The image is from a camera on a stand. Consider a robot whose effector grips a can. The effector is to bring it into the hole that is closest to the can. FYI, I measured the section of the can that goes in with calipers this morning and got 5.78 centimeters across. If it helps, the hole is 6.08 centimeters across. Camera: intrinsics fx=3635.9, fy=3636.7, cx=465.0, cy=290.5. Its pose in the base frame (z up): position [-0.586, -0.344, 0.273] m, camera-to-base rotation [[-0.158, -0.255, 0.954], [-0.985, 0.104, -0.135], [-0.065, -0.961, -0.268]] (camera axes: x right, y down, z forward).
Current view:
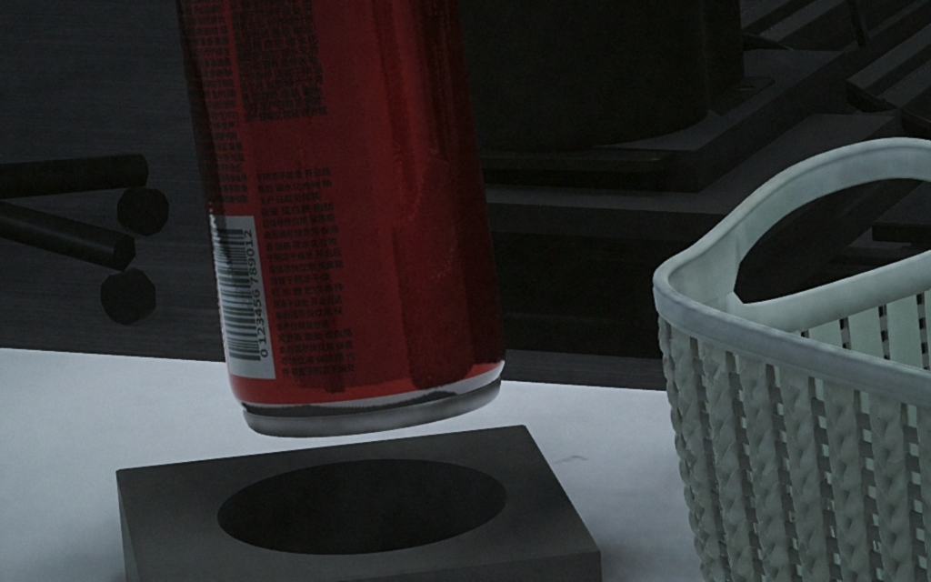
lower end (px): (374, 411)
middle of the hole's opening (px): (362, 505)
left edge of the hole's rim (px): (217, 516)
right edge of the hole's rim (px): (507, 494)
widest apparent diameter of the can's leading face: 256 px
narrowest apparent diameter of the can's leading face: 44 px
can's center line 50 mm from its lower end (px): (342, 172)
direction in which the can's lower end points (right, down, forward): [0.12, 0.98, 0.14]
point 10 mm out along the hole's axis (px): (358, 459)
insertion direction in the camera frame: [0.06, 0.96, 0.27]
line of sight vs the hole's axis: 71 degrees
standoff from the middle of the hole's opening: 21 mm
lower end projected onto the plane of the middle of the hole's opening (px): (381, 506)
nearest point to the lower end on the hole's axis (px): (355, 410)
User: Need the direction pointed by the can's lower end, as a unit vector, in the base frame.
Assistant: [-0.14, -0.04, -0.99]
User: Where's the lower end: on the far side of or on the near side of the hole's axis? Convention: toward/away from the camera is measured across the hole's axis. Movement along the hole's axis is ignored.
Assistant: near side
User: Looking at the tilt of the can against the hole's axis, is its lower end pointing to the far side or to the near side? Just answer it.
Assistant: near side
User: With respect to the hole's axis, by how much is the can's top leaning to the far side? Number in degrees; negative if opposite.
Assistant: +8
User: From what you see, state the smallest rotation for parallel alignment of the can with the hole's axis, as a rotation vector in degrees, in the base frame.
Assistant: [2, -8, 0]
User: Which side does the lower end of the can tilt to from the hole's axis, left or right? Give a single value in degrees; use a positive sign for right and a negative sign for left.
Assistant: +3
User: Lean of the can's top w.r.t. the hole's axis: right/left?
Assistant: left
